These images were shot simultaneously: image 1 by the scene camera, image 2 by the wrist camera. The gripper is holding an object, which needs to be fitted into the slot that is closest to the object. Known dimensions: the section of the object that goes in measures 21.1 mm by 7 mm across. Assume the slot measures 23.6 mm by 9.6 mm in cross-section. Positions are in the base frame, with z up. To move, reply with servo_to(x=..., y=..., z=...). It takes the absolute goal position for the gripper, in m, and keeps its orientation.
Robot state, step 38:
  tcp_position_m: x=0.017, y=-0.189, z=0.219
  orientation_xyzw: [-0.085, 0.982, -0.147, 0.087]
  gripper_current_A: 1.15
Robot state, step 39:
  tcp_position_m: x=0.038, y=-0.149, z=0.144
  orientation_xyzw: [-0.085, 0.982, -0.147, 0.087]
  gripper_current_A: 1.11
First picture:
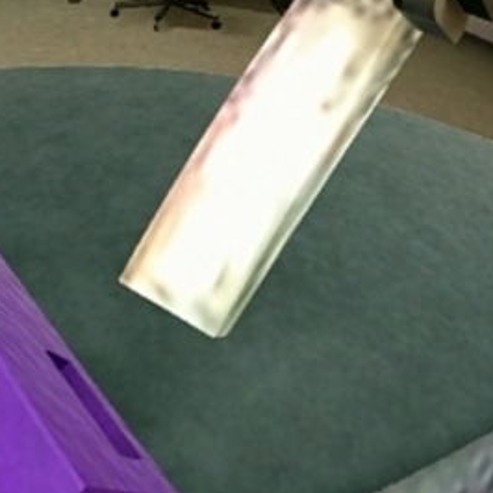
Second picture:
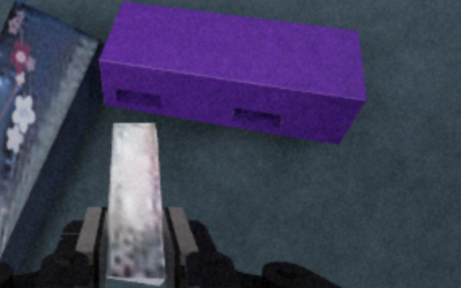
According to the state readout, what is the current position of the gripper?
x=0.038, y=-0.149, z=0.144
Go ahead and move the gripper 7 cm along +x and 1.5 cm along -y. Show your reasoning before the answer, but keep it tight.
Now at x=0.038, y=-0.149, z=0.144
Move by x=0.070, y=-0.015, z=0.000
x: 0.038 + 0.070 = 0.108
y: -0.149 - 0.015 = -0.164
z: 0.144 + 0.000 = 0.144
Answer: servo_to(x=0.108, y=-0.164, z=0.144)
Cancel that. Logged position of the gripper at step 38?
x=0.017, y=-0.189, z=0.219
